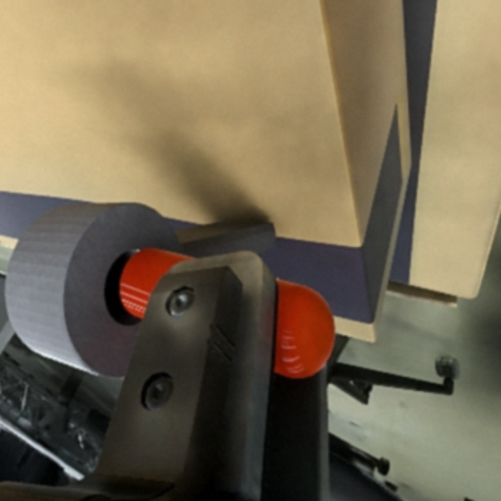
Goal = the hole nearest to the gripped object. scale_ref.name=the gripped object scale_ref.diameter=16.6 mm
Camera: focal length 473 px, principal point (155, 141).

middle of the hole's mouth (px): (132, 287)
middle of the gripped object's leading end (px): (145, 281)
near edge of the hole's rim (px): (104, 283)
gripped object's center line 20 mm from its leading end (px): (204, 300)
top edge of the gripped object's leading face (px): (152, 247)
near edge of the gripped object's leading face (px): (119, 277)
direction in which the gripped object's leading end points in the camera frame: [-0.66, 0.01, 0.75]
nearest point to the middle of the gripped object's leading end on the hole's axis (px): (139, 288)
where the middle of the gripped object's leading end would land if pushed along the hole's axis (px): (138, 280)
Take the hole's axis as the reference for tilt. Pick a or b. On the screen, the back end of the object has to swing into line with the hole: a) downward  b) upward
b
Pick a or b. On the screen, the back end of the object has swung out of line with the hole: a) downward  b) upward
a
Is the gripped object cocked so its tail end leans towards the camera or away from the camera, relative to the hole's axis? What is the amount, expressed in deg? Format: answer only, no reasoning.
3° towards
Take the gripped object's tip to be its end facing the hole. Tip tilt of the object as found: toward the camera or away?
As found, the tip is tilted 3° away from the camera.
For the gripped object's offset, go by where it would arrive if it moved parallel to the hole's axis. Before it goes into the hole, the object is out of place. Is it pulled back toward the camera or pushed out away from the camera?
Pushed out
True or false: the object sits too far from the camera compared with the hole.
True
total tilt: 8°
